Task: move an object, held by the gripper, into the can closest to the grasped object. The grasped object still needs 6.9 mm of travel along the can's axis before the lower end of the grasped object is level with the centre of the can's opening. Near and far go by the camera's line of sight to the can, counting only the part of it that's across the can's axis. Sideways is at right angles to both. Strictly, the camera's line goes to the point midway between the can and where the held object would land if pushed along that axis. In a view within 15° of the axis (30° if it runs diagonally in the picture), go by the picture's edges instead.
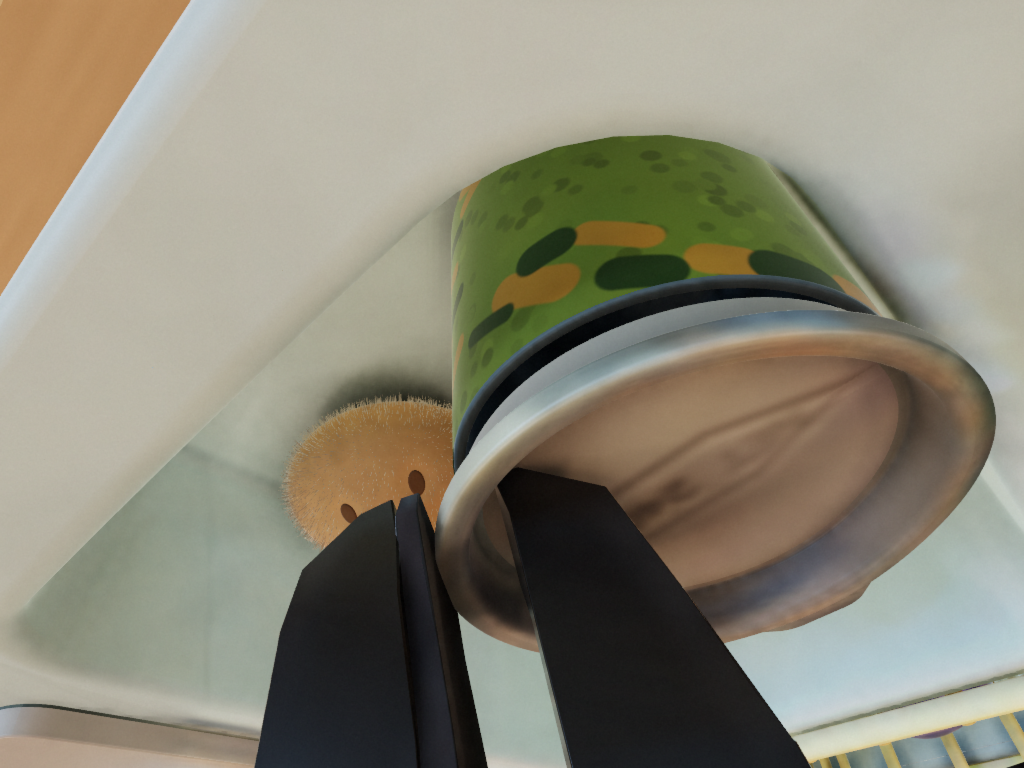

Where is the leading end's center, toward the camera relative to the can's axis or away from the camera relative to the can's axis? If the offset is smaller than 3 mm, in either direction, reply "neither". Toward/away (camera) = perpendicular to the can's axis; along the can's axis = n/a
Toward

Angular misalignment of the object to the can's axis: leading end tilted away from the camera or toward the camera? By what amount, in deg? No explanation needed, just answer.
Away, 1°

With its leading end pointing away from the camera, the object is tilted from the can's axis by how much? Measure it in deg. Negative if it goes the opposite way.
1
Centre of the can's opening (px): (674, 457)
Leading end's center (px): (682, 480)
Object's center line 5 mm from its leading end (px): (696, 512)
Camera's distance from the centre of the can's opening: 9.2 cm
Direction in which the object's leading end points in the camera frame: [-0.14, -0.69, 0.71]
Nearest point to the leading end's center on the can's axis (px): (687, 498)
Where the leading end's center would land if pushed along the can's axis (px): (669, 439)
